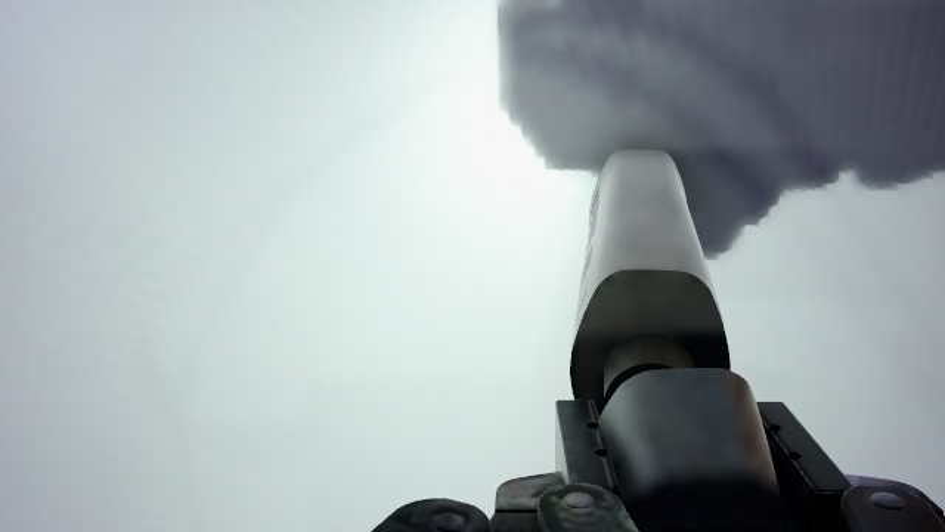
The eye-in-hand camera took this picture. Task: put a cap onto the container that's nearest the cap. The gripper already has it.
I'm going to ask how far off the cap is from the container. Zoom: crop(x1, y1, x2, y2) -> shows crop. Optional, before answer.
crop(520, 262, 790, 532)
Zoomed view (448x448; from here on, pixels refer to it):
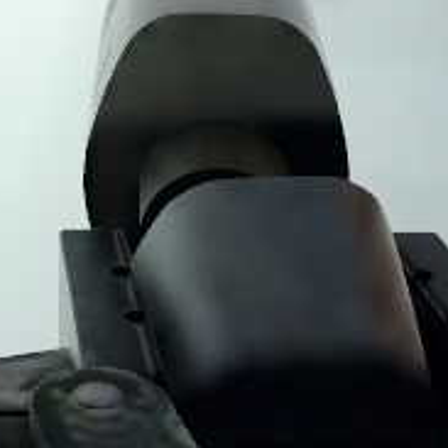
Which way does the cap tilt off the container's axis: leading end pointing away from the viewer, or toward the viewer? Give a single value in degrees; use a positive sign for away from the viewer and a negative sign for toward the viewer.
-17
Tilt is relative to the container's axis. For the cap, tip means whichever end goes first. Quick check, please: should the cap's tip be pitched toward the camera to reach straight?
No
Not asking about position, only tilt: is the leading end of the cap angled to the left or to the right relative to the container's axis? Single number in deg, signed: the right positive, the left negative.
-5
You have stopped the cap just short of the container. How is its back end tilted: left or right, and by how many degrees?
Right, 5°
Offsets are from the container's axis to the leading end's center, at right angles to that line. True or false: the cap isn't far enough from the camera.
False
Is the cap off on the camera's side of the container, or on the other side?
the other side
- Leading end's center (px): (254, 321)
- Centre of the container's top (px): (218, 239)
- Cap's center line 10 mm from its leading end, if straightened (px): (261, 377)
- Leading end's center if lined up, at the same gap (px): (222, 277)
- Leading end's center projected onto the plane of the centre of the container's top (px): (250, 282)
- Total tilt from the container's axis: 18°
